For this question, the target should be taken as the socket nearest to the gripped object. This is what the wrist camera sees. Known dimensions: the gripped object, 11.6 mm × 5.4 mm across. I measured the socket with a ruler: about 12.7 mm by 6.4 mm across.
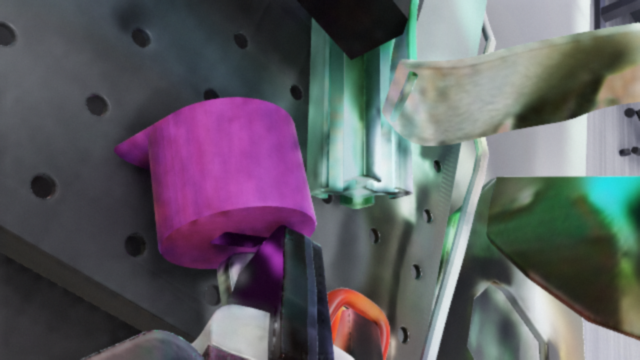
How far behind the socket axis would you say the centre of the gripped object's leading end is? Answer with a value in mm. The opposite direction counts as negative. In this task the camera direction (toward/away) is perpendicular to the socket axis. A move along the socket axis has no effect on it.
6.0

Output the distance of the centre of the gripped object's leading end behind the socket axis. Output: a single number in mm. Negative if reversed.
6.0

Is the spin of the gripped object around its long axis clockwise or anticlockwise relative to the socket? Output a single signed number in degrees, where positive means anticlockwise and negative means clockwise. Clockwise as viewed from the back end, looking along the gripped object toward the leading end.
9.6

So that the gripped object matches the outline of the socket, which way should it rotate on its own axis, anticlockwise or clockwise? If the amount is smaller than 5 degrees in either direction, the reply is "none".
Clockwise

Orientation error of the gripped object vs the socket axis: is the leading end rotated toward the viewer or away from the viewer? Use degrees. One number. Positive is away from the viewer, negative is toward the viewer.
-6.2

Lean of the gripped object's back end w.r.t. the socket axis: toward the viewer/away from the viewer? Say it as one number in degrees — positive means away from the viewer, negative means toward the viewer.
6.2
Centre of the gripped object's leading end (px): x=240, y=254
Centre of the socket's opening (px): x=239, y=240
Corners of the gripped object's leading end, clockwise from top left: x=216, y=258, x=227, y=251, x=264, y=250, x=253, y=257
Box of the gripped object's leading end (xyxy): [216, 250, 264, 258]
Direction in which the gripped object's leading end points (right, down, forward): [-0.20, -0.92, 0.33]
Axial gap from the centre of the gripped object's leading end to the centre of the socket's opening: 1.2 mm
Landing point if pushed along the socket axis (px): x=240, y=249
